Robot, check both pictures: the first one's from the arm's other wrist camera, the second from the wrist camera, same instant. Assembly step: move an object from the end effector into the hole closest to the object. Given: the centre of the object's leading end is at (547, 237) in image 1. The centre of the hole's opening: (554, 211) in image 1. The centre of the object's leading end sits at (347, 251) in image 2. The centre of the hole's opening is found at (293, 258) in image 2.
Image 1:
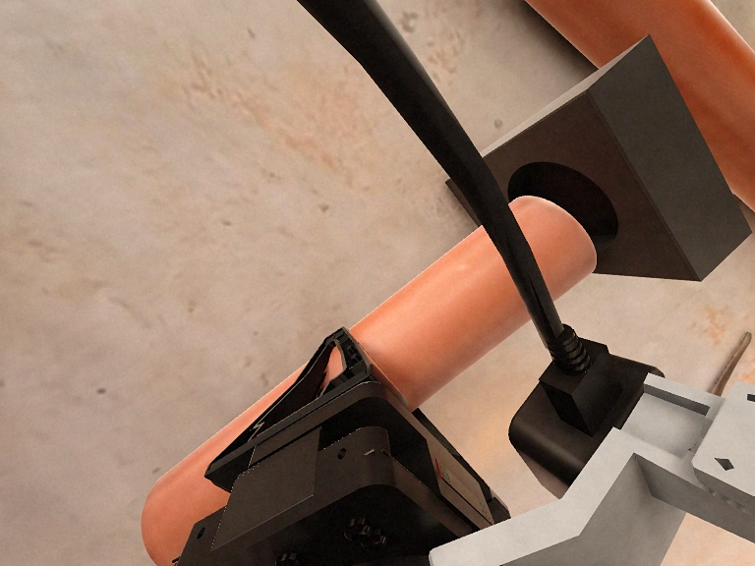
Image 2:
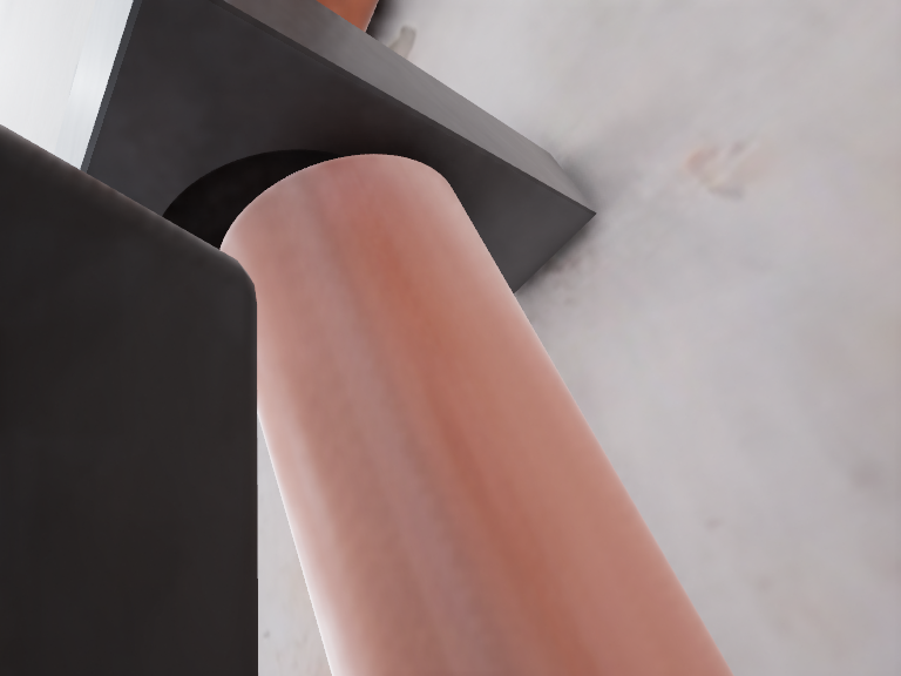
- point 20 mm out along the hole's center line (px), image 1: (528, 235)
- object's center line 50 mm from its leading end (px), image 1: (478, 291)
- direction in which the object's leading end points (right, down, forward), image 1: [0.79, -0.62, -0.02]
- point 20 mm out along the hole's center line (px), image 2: (314, 320)
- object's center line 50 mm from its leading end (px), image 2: (429, 442)
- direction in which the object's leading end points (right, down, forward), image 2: [-0.40, -0.82, 0.41]
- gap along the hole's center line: 7 mm
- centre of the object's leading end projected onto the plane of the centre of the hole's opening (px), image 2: (338, 230)
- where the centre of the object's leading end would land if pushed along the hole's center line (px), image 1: (556, 229)
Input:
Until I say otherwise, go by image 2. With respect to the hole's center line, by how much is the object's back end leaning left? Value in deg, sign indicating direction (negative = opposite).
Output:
-1
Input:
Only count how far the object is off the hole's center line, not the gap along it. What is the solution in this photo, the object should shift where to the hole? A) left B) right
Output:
A
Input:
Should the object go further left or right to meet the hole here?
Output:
left
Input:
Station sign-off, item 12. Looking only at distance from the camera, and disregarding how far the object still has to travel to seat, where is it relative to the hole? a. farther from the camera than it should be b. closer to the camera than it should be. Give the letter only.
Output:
b
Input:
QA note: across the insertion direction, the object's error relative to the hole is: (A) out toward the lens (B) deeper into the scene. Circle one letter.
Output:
A
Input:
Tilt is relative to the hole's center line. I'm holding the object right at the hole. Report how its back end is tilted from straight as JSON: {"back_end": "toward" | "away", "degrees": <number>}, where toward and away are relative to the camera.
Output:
{"back_end": "away", "degrees": 5}
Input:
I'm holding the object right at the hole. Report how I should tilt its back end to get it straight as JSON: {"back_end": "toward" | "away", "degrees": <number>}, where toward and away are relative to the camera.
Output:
{"back_end": "toward", "degrees": 5}
